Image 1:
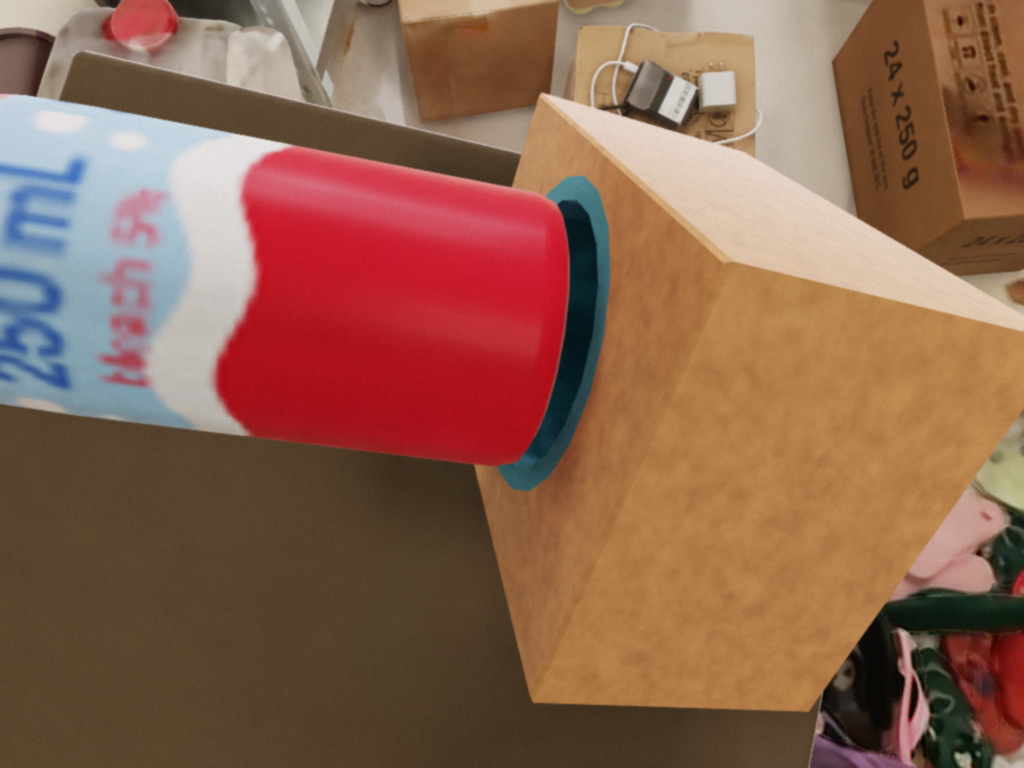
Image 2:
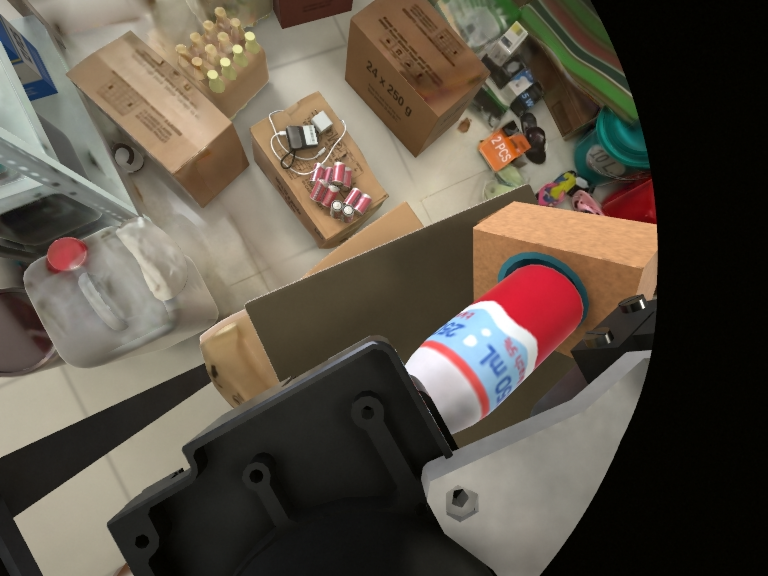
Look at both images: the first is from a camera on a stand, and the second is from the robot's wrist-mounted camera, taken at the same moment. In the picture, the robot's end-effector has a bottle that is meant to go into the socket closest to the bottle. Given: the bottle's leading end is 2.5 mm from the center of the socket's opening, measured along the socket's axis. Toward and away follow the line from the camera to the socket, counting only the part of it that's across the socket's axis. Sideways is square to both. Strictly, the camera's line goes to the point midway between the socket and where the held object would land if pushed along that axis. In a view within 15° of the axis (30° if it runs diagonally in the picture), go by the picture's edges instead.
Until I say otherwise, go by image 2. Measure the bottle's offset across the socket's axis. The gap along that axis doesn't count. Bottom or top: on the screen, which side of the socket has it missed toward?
bottom
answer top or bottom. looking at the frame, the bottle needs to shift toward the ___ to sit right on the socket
top
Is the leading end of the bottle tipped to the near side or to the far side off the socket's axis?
Near side
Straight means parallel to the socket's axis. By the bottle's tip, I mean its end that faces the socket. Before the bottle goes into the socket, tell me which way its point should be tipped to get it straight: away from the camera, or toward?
Away
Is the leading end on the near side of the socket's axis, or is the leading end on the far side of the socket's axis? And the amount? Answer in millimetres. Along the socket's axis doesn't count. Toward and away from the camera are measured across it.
4.7 mm to the near side
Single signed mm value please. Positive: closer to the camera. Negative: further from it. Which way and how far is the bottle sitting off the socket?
4.7
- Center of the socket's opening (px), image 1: [539, 333]
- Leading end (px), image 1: [536, 335]
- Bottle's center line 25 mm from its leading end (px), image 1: [388, 311]
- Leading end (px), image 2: [546, 296]
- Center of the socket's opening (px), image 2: [538, 294]
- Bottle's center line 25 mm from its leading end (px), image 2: [520, 319]
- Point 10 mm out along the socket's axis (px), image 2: [530, 302]
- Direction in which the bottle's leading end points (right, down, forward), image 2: [0.76, -0.49, 0.42]
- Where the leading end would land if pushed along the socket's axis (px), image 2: [548, 294]
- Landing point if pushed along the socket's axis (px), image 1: [550, 337]
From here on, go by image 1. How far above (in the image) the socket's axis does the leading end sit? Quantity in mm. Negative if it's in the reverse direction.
-0.3
